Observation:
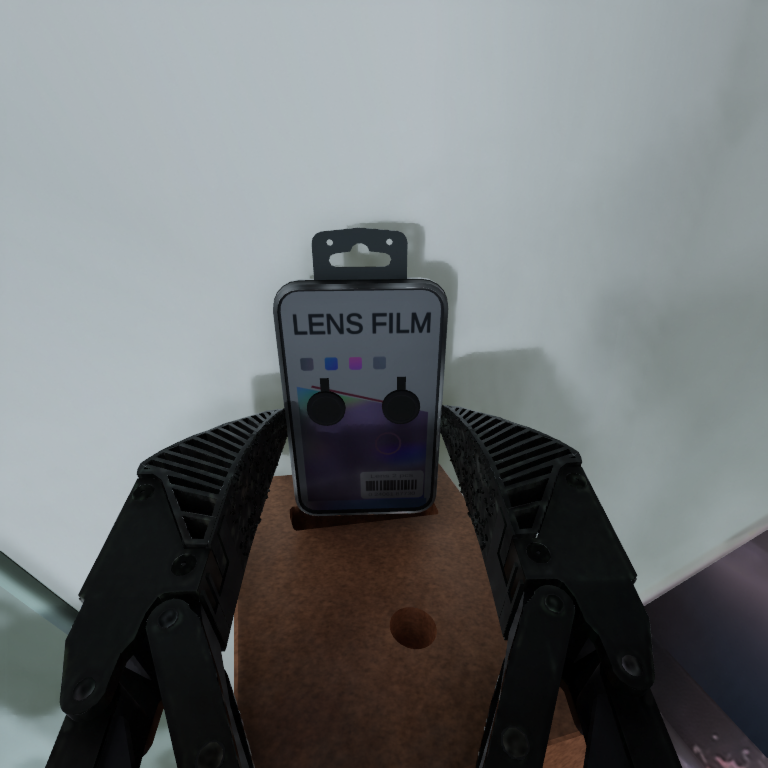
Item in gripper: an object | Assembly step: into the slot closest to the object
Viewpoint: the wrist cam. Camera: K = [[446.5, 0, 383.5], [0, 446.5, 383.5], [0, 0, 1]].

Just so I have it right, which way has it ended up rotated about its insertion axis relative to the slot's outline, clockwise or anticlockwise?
Clockwise

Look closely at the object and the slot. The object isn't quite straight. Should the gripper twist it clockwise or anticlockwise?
anticlockwise

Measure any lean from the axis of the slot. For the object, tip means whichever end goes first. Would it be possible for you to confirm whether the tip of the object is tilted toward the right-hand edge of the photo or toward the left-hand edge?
It is tilted toward the right-hand edge.

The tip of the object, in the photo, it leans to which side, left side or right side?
right

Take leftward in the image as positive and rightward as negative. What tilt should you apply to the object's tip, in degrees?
6°

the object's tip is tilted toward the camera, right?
no

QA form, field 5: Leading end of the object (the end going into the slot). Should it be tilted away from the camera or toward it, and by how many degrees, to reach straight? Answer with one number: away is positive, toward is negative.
-5°

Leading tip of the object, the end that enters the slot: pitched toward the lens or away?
Away

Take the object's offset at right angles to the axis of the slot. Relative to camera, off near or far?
Near

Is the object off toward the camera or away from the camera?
toward the camera
